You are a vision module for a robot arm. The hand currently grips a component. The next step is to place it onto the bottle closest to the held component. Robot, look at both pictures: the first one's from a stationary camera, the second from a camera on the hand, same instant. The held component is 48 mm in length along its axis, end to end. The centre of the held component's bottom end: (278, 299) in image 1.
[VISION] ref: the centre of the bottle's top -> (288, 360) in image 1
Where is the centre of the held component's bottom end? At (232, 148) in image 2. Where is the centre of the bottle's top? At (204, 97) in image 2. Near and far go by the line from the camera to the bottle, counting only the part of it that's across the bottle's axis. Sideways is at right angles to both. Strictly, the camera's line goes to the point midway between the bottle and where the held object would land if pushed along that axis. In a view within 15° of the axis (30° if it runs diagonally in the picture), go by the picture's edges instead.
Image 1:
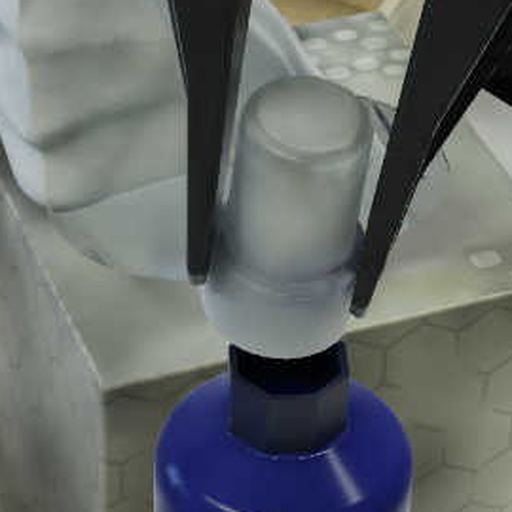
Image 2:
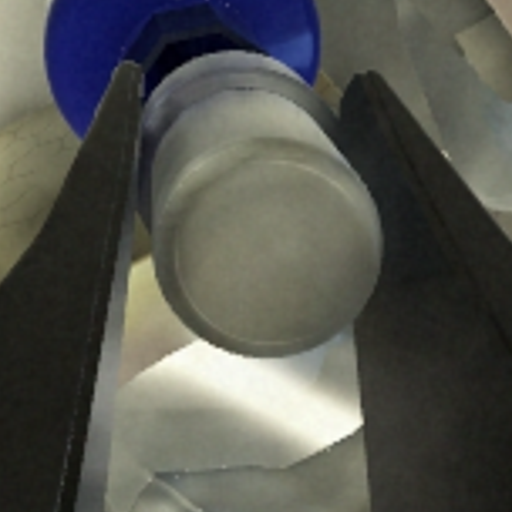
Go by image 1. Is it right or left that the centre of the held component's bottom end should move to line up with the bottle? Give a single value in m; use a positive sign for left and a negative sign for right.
-0.0023
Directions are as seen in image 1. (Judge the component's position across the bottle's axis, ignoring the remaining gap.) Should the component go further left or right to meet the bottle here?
right
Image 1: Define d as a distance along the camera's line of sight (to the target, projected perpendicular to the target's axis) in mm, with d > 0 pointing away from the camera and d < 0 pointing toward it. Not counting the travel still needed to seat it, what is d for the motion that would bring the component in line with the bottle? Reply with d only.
-4.8
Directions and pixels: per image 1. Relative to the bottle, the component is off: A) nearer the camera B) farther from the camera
B
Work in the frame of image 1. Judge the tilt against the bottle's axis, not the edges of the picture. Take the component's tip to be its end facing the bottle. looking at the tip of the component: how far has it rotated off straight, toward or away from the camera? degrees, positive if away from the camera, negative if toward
+10°
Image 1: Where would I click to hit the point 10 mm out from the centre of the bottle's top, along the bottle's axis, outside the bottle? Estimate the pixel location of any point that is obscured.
(290, 318)
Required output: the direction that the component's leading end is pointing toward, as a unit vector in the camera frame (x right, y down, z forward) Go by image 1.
[-0.11, 0.63, 0.77]
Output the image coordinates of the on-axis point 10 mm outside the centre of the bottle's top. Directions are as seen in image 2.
(214, 119)
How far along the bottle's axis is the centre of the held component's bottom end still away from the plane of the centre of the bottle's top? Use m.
0.0105 m
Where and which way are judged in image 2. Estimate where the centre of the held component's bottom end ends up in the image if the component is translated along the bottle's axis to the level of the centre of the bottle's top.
(220, 123)
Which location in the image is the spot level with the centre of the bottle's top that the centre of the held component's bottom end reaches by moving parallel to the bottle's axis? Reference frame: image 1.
(276, 343)
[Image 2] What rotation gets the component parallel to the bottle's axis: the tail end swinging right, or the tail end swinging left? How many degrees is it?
Right, 1°
